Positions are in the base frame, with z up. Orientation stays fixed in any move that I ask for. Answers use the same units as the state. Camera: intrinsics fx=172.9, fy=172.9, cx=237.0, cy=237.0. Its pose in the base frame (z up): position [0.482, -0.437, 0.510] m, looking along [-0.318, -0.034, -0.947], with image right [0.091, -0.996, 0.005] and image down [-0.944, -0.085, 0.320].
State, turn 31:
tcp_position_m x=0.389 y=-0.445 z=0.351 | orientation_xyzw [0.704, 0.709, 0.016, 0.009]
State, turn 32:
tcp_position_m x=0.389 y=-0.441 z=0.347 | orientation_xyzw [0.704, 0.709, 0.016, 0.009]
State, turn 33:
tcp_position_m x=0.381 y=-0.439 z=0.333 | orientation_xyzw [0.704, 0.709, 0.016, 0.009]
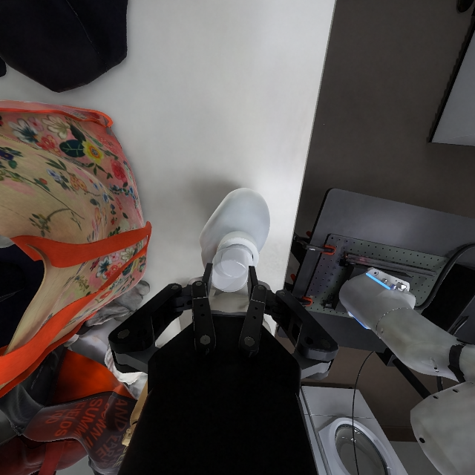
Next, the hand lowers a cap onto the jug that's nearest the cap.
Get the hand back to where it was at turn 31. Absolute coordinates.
x=0.389 y=-0.445 z=0.351

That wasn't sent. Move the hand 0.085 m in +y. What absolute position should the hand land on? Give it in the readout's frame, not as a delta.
x=0.381 y=-0.354 z=0.333
